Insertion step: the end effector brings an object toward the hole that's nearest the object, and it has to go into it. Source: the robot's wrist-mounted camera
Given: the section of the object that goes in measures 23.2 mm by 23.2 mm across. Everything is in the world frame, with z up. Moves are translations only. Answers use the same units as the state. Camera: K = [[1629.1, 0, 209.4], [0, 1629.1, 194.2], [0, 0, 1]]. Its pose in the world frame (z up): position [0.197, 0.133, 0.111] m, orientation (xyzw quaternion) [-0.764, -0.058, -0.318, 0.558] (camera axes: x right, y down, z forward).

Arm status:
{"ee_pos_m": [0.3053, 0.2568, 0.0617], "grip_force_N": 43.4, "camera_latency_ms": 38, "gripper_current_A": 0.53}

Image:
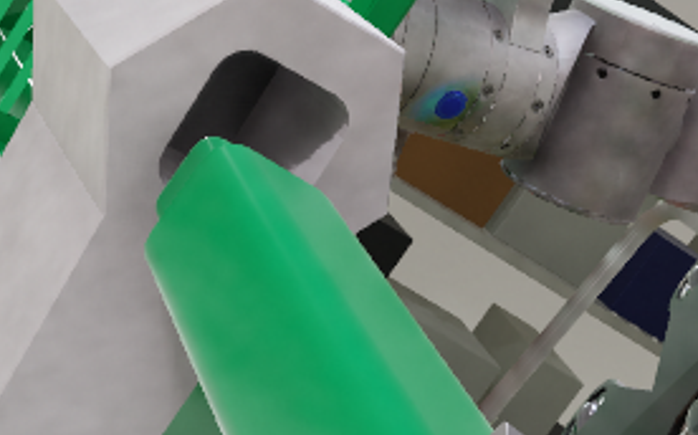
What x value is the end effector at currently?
0.3053
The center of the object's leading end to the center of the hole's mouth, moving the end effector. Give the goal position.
[0.3089, 0.2628, 0.0704]
